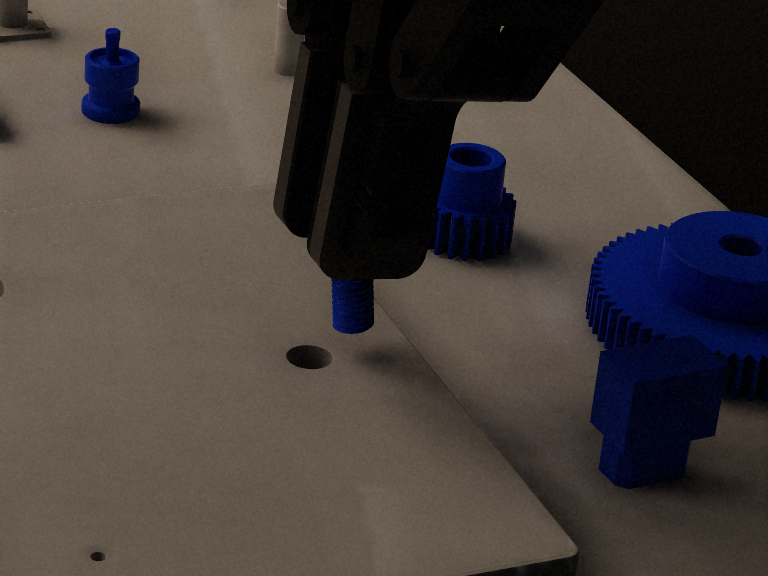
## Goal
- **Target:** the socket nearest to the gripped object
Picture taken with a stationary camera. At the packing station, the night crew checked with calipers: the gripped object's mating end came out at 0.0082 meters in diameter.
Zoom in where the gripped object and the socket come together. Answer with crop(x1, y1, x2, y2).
crop(230, 260, 440, 470)
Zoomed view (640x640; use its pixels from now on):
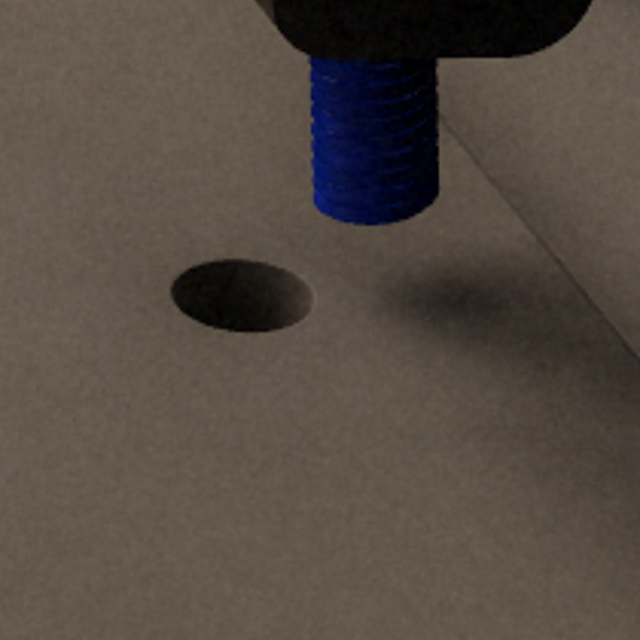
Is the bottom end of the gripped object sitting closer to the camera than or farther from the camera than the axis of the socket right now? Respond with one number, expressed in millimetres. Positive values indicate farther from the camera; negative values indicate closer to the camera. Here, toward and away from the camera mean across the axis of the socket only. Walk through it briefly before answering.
Bottom at (376, 194), socket at (243, 294)
Gap along the axis ≈ 6.1 mm
Pushed straight in, it lands at (368, 277)
Its miss has a component of 27.7 px farther from the camera
Scale that way ≈ 7.78 px/mm
Offset = 27.7 / 7.78 = 3.6 mm
=> 3.6
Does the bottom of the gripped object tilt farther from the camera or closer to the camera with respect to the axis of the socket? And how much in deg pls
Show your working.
If it were straight, the gripped object would be seen about 61° from end-on
It's seen about 60° from end-on
Its upper end leans 61 - 60 = 1° closer to the camera, so its bottom points farther from the camera
=> Farther, 1 deg
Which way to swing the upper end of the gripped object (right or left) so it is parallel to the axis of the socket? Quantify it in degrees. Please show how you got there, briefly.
Bottom at (376, 194)
10 mm back along its center line: (373, 58)
If it were straight, that would be at (388, 58)
The difference has a component of 14.9 px left
At about 15.69 px/mm, that's 14.9 / 15.69 = 0.9 mm
Its upper end leans asin(0.9 / 10) = 5° that way, so its bottom points right
=> Right, 5 deg
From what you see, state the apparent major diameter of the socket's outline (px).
138 px
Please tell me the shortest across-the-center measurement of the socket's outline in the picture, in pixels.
69 px
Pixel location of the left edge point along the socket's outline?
(173, 288)
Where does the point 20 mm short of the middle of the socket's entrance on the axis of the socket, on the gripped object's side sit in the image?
(264, 20)
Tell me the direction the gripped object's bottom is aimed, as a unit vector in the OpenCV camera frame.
[0.01, 0.87, 0.48]
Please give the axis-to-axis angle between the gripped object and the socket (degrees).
5 deg
